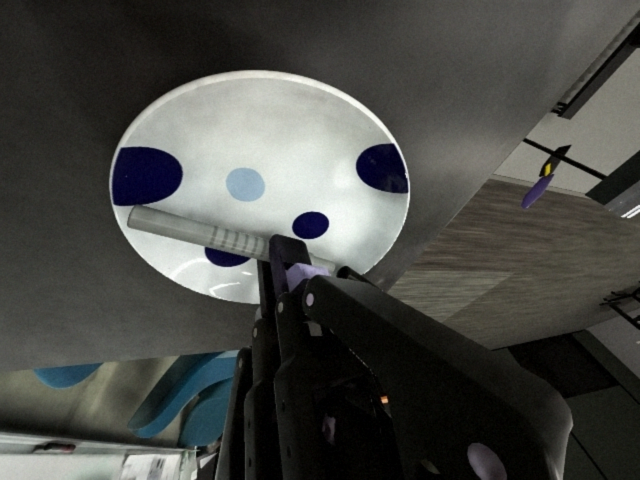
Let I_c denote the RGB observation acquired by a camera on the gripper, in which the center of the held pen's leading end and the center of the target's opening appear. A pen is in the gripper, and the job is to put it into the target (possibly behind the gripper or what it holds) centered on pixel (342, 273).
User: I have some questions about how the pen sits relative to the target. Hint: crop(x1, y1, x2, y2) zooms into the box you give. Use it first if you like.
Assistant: crop(280, 210, 380, 310)
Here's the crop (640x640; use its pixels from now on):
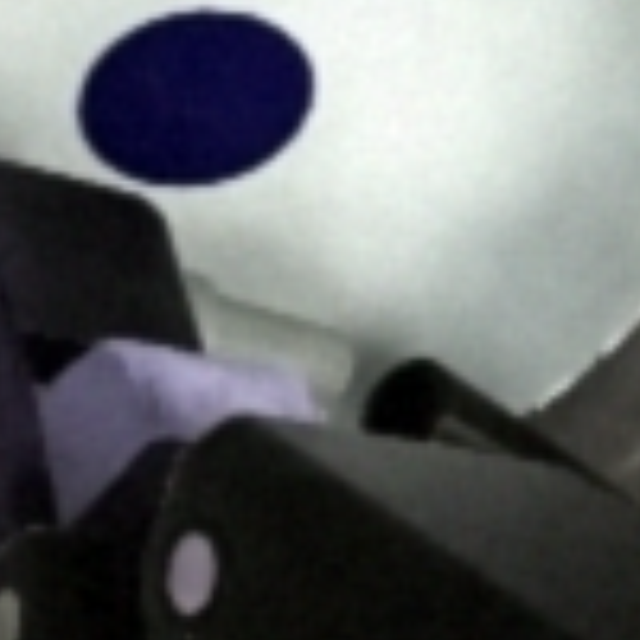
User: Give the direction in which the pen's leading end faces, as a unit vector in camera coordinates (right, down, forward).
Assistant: [0.79, 0.27, 0.55]
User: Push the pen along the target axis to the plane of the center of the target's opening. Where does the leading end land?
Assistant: (368, 395)
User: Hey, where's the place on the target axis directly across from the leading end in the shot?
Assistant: (357, 378)
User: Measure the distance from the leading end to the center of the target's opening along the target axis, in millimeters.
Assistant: 7
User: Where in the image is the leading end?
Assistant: (326, 366)
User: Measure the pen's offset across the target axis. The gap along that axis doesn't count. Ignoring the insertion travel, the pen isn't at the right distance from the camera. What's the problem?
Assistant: It's too far from the camera.
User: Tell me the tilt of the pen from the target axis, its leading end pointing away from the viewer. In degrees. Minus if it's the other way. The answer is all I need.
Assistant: 5
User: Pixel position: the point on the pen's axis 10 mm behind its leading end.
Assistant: (250, 346)
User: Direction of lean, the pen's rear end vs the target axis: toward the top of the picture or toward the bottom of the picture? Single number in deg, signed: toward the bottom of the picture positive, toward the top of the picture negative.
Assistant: 15
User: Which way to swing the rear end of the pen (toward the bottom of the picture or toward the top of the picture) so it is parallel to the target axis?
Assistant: Up
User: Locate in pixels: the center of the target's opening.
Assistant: (401, 407)
